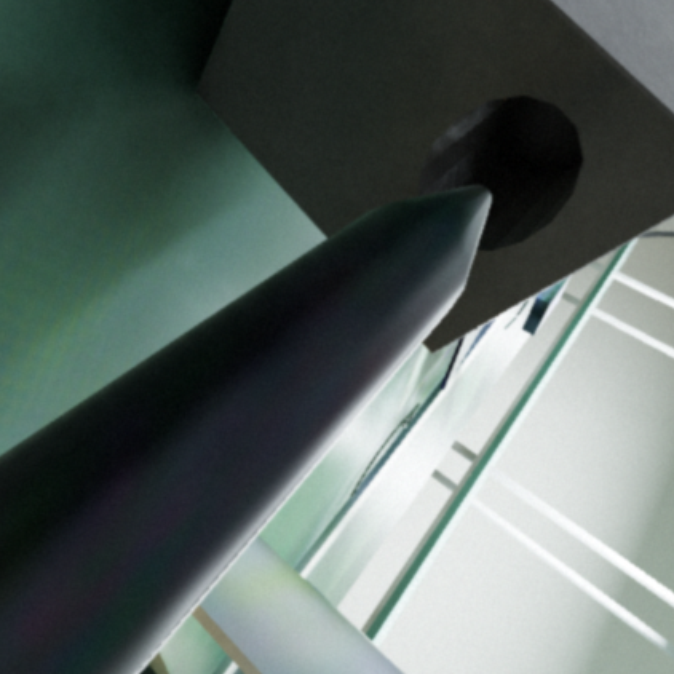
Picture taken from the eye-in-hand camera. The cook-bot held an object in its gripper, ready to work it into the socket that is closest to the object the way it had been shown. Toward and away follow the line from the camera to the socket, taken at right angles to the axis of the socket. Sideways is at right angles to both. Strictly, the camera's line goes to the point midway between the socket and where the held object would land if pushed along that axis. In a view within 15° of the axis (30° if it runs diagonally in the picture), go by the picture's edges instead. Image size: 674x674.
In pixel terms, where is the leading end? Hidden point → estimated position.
(475, 199)
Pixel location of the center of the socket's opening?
(490, 180)
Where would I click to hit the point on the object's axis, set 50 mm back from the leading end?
(261, 389)
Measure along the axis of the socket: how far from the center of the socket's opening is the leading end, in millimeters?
13.1 mm
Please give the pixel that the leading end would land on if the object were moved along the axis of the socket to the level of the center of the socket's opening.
(508, 168)
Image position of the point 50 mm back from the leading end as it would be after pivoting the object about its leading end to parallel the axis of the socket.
(288, 377)
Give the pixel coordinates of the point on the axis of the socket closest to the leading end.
(457, 211)
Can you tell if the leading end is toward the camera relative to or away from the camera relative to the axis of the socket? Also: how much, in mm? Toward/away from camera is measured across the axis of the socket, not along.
Toward, 4.5 mm
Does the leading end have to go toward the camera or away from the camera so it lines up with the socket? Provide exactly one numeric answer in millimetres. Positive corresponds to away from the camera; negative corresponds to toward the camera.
4.5
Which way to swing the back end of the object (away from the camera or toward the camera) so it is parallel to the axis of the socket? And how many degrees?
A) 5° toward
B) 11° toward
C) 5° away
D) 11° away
B
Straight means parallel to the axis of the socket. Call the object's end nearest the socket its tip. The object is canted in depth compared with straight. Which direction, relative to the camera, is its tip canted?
Toward the camera
